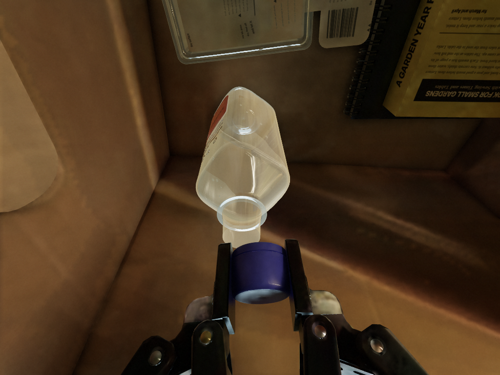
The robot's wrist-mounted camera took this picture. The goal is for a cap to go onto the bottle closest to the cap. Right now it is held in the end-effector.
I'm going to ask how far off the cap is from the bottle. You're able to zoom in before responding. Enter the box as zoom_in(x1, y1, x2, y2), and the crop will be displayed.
zoom_in(200, 180, 330, 310)
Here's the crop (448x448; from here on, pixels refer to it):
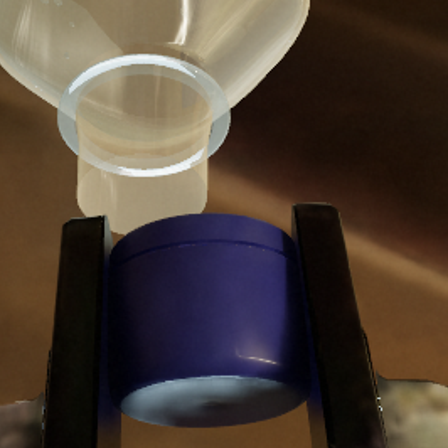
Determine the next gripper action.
Tilt the cap's back end 10° toward the camera, pivoting on its leading end. Shift the cap 9.8 mm left and 6.9 mm away from the camera. Then push it straight on.
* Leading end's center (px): x=202, y=254
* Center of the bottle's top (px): x=142, y=197
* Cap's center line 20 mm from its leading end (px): x=210, y=390
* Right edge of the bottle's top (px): x=208, y=196
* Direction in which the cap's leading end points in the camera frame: [-0.03, -0.77, 0.64]
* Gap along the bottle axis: 16.5 mm
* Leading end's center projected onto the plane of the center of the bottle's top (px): x=198, y=170
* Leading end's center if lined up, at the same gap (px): x=141, y=280
